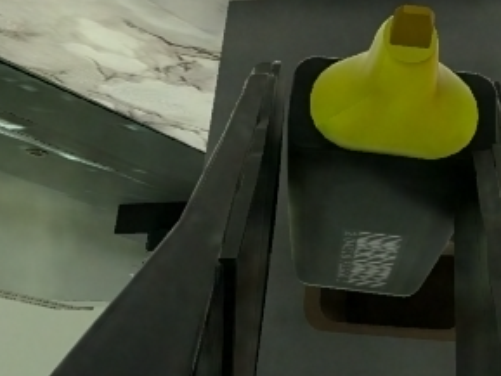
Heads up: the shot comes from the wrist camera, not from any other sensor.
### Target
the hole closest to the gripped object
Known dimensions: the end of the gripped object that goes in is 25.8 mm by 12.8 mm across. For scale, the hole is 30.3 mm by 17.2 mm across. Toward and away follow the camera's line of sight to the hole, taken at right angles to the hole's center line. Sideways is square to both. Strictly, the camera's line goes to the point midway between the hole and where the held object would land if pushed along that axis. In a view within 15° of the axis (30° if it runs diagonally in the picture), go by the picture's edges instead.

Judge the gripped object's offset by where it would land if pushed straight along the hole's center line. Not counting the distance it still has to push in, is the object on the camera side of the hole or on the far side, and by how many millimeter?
On the far side, 4.5 mm.
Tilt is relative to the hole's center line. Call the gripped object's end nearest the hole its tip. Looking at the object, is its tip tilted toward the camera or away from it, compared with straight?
away
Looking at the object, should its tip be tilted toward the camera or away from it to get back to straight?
toward
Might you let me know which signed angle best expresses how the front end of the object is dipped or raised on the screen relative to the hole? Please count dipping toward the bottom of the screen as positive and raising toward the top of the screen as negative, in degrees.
+15°
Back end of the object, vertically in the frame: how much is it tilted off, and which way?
15°, up
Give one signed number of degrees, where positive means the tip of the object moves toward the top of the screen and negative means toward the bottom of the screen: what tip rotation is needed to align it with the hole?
15
